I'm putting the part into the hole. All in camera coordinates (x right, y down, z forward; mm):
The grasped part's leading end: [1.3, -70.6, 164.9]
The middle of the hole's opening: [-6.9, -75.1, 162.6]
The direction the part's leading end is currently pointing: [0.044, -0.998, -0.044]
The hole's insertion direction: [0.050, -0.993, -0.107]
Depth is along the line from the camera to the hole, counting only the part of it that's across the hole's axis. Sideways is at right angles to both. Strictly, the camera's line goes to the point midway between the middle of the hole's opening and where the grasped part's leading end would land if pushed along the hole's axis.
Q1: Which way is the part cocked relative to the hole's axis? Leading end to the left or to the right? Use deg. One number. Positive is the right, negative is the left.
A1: -0.3

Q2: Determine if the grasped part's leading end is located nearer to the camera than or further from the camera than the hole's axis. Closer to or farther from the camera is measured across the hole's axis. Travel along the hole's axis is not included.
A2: Further

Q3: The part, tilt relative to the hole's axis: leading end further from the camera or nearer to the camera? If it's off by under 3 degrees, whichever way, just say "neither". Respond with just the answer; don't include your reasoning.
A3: Further

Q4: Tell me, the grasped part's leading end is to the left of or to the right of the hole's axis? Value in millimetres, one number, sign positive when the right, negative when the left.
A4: 8.5
